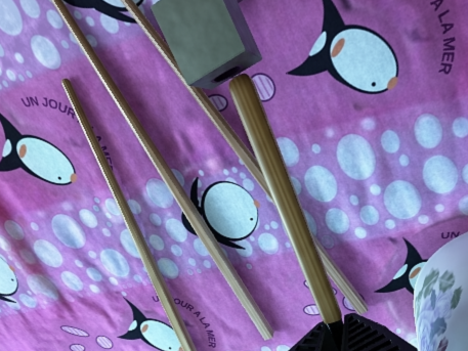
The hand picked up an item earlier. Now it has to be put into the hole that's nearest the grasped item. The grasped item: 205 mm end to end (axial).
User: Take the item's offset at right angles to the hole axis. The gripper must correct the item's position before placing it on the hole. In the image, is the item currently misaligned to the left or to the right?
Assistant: To the right

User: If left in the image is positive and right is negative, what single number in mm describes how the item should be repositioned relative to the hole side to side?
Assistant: +3.4 mm

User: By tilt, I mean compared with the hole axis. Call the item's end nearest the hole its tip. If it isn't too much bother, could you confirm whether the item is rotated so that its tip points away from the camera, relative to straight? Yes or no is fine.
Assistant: Yes

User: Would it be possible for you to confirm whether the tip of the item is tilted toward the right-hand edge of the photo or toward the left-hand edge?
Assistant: It is tilted toward the right-hand edge.

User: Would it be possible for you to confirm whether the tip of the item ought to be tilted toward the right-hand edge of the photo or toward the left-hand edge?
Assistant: It ought to be tilted toward the left-hand edge.

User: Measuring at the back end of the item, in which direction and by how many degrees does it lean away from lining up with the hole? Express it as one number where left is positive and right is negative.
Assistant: +3°

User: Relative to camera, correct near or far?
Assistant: Near

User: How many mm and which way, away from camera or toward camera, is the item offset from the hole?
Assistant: 5.0 mm away from the camera.
